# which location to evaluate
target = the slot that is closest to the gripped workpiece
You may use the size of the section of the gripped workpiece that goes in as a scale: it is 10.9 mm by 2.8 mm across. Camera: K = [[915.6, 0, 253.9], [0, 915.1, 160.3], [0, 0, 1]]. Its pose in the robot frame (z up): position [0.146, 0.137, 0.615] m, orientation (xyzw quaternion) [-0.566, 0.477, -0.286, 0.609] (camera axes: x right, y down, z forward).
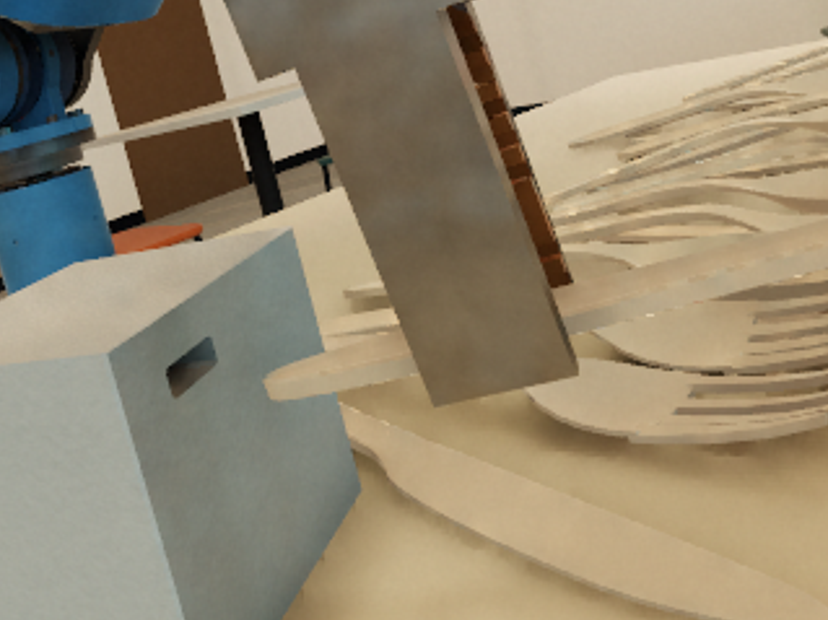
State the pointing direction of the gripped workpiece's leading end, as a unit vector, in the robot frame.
[-0.07, 0.99, -0.11]
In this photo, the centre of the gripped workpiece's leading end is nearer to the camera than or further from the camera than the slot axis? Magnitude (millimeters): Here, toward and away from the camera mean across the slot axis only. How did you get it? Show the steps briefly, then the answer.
Leading end at [267, 387], slot at [192, 366]
Gap along the axis ≈ 11.4 mm
Pushed straight in, it lands at [192, 393]
Its miss has a component of 2.0 px nearer to the camera
Scale that way ≈ 4.1 px/mm
Offset = 2.0 / 4.1 = 0.5 mm
Answer: 0.5 mm nearer
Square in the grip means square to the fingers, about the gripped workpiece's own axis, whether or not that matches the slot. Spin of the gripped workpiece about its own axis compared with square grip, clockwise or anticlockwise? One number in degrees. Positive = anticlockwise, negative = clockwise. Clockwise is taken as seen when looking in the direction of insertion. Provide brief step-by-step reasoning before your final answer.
Across its leading end, its midline runs from [263, 377] to [271, 397]
Square in the fingers, that would run from [263, 377] to [271, 397]
So it's rolled about 0°
Answer: 0
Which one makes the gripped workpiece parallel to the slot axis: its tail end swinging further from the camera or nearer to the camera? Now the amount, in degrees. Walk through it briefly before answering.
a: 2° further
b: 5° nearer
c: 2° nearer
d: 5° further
If it were straight, the gripped workpiece would be seen about 61° from end-on
It's seen about 66° from end-on
Its tail end leans 66 - 61 = 5° further from the camera, so its leading end points nearer to the camera
Answer: b
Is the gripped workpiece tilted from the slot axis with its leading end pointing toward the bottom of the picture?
Yes
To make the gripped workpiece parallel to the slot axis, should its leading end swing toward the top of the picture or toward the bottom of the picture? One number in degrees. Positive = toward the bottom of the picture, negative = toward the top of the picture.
-9
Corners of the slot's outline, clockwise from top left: [164, 369], [210, 333], [218, 363], [173, 401]
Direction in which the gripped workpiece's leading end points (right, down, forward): [-0.88, 0.32, 0.36]
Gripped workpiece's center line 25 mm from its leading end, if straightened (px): [457, 371]
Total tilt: 9°
